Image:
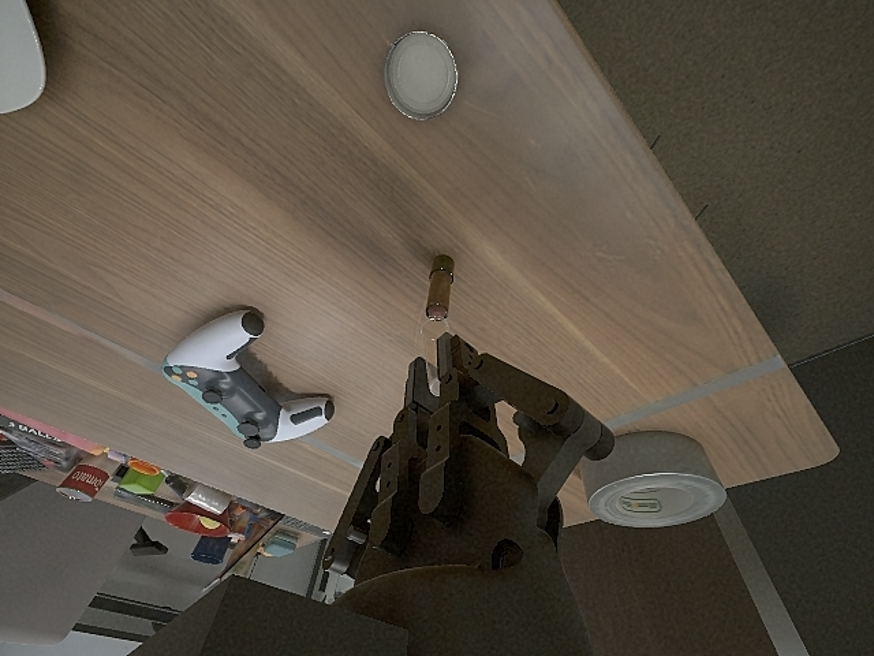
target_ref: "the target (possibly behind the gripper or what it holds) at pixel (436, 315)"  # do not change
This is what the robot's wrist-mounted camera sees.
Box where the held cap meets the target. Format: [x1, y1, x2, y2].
[370, 250, 510, 390]
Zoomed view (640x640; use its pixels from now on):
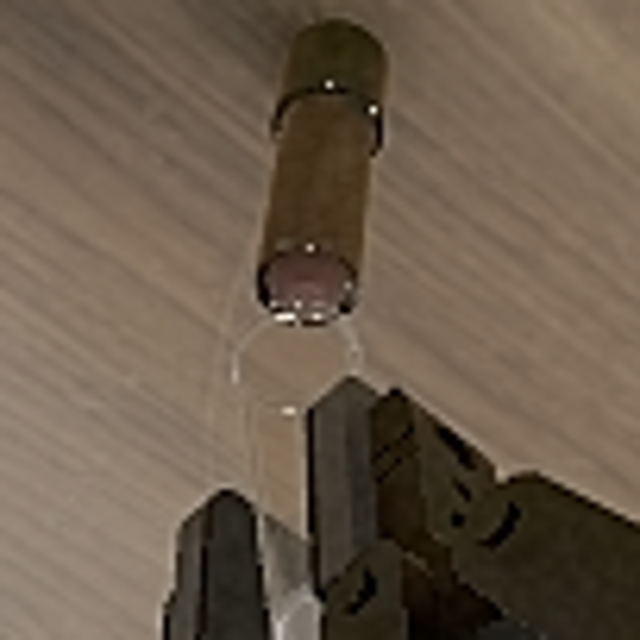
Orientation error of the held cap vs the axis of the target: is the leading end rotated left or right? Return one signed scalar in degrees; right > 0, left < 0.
-11.2
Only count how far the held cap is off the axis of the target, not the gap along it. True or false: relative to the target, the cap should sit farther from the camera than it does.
False
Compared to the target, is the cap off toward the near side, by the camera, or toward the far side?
Toward the far side, 6 mm.
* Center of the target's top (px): [304, 301]
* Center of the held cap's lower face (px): [294, 351]
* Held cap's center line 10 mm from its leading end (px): [303, 396]
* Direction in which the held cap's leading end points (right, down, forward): [-0.12, -0.61, 0.78]
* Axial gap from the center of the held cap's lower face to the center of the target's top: 4 mm
